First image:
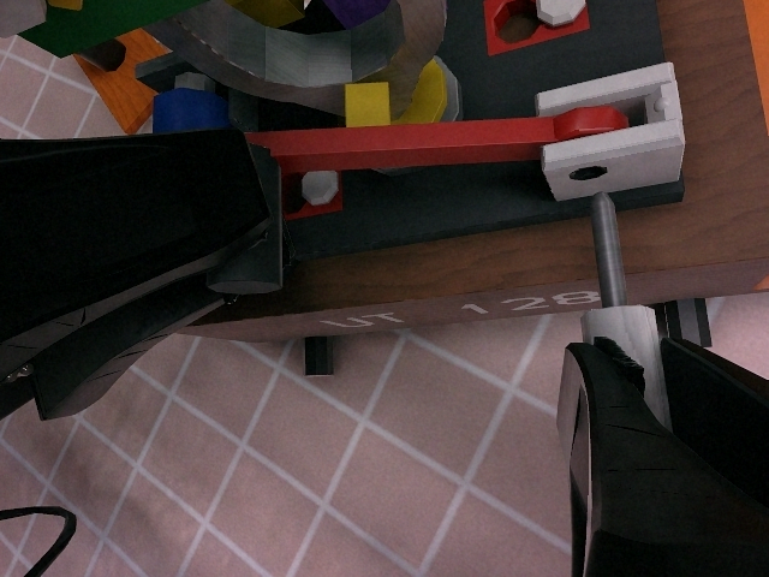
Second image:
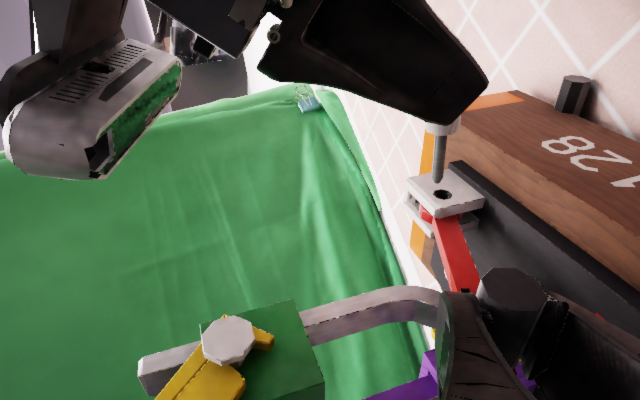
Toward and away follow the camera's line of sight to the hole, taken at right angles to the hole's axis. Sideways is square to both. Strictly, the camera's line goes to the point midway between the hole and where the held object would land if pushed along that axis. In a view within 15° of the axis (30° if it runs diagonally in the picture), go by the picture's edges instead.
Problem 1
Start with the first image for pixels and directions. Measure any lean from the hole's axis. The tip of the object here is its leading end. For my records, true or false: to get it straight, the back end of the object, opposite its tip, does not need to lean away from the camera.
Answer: False
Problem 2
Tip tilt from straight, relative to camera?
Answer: 4° away from the camera.
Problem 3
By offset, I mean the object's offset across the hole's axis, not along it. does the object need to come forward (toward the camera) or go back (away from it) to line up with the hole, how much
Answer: back, 2.8 mm
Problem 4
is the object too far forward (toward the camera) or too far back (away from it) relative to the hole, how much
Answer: too far forward, 2.8 mm
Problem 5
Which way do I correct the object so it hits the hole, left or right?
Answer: left
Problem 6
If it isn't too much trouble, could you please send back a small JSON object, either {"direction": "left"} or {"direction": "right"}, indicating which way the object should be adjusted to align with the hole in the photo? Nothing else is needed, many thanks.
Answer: {"direction": "left"}
